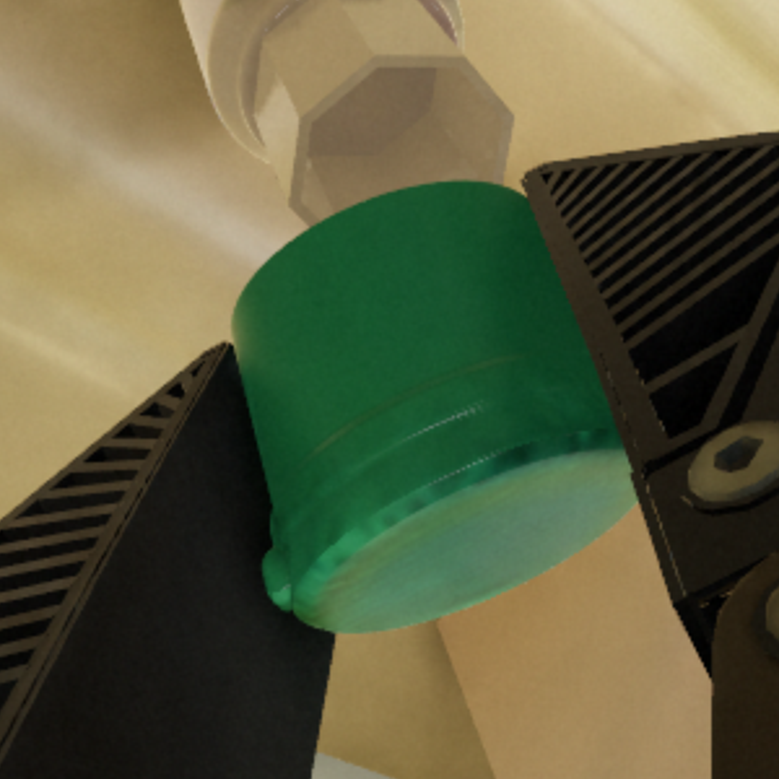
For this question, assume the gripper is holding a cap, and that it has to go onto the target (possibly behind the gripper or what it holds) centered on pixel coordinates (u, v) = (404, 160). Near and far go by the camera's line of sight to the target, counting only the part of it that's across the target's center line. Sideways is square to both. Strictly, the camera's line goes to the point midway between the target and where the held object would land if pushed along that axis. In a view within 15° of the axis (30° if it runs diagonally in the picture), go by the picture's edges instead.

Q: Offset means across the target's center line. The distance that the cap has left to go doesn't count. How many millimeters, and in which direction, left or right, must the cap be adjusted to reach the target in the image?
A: 7.4 mm, right
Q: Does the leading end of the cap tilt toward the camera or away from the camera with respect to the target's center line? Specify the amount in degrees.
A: Toward, 24°
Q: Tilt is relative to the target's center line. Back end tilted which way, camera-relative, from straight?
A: Away from the camera.
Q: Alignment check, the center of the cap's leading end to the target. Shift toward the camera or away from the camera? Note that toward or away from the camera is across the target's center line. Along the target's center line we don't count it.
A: Toward
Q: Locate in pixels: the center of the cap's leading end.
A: (391, 280)
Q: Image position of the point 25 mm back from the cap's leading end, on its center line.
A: (481, 532)
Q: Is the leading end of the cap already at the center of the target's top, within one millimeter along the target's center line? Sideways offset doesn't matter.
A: No
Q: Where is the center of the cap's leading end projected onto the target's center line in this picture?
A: (449, 233)
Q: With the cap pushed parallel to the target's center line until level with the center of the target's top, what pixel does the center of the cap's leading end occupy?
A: (352, 201)
